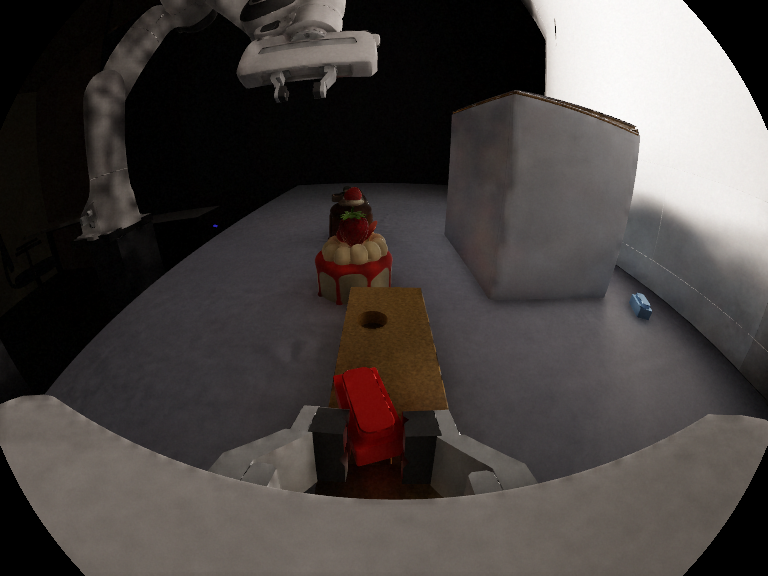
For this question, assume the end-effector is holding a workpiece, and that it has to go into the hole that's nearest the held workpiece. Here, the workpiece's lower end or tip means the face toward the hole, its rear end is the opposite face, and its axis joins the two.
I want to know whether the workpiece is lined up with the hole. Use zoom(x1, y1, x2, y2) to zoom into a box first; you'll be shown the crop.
zoom(280, 360, 430, 510)
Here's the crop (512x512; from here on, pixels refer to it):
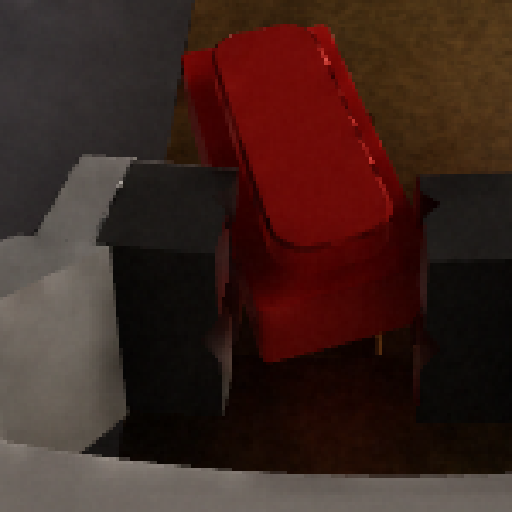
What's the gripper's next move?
Twist the workpiece 19° clockwise, as seen from its rear end. Shift the workpiece 4 mm away from the camera. Then slide it straight in.
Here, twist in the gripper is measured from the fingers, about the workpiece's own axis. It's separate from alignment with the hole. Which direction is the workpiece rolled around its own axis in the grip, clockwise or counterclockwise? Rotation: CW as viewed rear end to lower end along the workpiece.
Counterclockwise
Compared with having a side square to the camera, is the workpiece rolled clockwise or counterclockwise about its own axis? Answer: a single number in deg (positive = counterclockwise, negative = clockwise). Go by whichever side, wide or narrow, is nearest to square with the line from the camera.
14
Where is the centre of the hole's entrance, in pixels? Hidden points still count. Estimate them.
[296, 225]
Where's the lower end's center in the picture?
[299, 211]
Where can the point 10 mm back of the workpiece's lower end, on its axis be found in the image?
[296, 152]
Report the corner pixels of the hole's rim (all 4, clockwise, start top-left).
[229, 111], [375, 113], [381, 358], [201, 353]
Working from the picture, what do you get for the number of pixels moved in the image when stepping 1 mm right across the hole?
9.2
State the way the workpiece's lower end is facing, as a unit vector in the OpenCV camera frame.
[-0.01, 0.88, 0.48]
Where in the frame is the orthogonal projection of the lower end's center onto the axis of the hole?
[294, 181]
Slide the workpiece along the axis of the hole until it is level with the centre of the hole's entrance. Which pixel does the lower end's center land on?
[301, 254]
